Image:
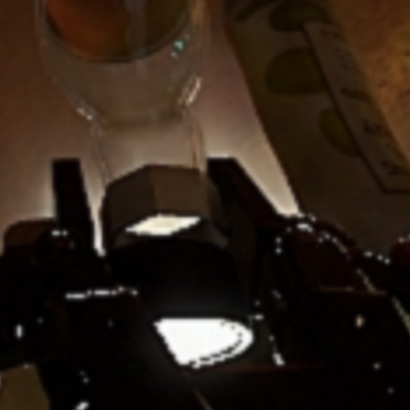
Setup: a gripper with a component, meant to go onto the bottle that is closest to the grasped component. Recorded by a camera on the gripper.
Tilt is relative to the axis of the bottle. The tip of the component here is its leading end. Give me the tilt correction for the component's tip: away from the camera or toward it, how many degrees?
Away from the camera, 9°
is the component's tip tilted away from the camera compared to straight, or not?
no
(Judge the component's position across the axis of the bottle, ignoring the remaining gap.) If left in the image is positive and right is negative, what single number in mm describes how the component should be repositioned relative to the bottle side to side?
-4 mm
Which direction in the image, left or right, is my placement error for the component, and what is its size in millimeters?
Left, 4 mm
